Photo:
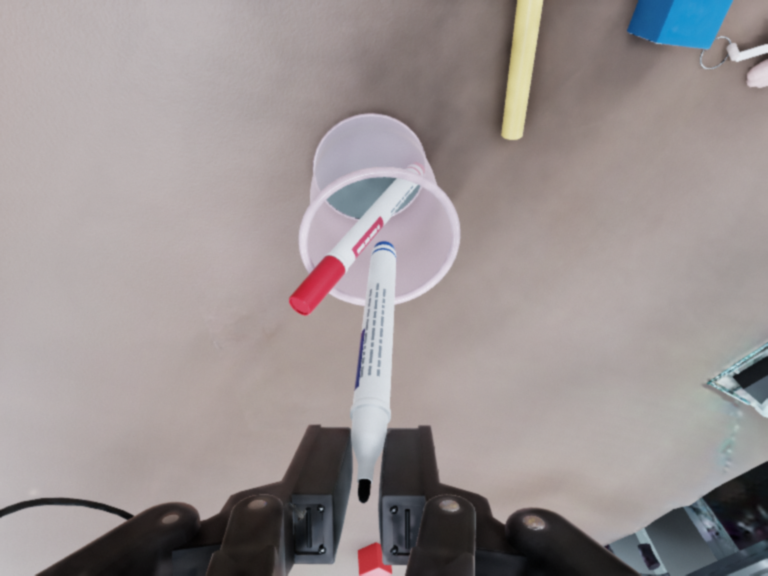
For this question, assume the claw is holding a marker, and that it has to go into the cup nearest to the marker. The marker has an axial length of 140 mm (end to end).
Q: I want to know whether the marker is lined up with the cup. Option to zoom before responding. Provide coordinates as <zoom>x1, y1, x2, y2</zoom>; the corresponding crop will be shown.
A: <zoom>260, 140, 500, 380</zoom>
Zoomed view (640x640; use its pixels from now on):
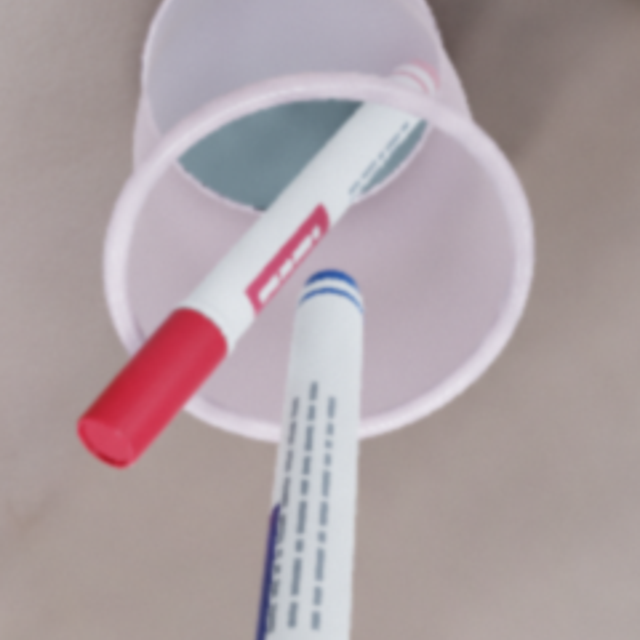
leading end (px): (331, 292)
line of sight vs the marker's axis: 35°
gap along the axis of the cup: 3.8 mm
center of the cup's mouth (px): (322, 282)
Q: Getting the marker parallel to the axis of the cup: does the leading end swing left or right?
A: left
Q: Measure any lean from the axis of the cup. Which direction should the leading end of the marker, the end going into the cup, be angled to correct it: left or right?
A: left
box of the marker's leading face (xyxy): [303, 268, 359, 314]
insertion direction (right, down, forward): [-0.10, -0.61, 0.78]
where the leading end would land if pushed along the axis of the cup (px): (329, 282)
